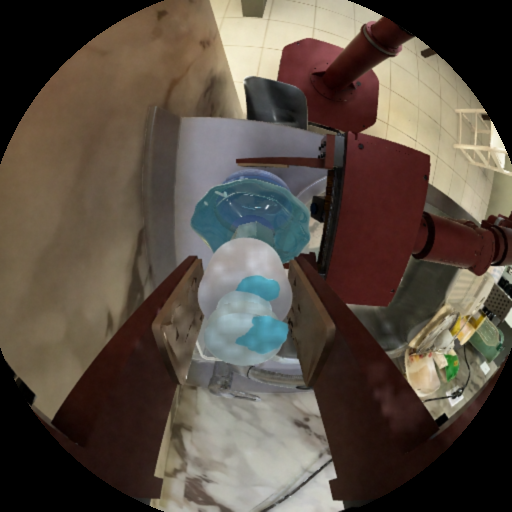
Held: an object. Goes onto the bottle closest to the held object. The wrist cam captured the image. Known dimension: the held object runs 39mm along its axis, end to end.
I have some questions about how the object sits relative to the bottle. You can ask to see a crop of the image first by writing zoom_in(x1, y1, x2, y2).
zoom_in(170, 210, 380, 420)
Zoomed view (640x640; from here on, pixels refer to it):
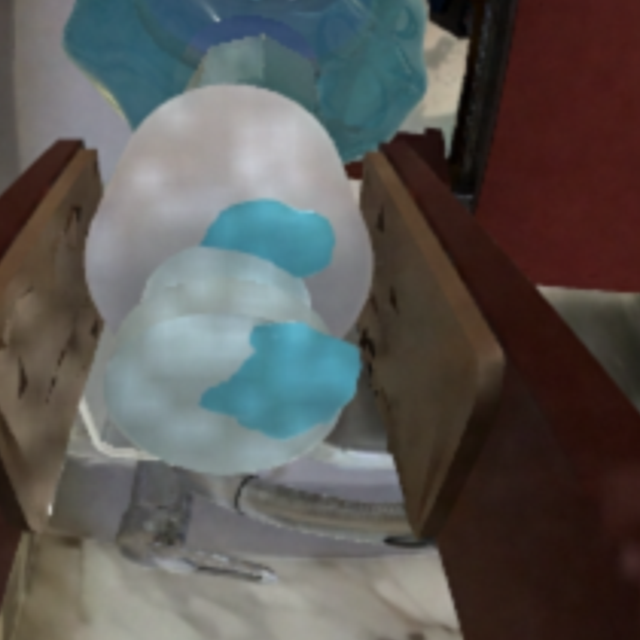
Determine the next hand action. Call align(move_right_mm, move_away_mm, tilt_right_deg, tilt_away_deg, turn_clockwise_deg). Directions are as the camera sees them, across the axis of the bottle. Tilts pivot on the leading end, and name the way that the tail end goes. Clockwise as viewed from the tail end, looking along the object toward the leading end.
align(2.4, -0.2, -2, 7, 0)
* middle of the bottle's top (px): [250, 152]
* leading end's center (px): [231, 194]
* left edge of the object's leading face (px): [117, 187]
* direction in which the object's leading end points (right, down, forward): [-0.03, -0.36, 0.93]
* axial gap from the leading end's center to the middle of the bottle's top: 11.9 mm
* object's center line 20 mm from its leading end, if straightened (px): [221, 296]
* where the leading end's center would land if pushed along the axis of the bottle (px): [235, 152]
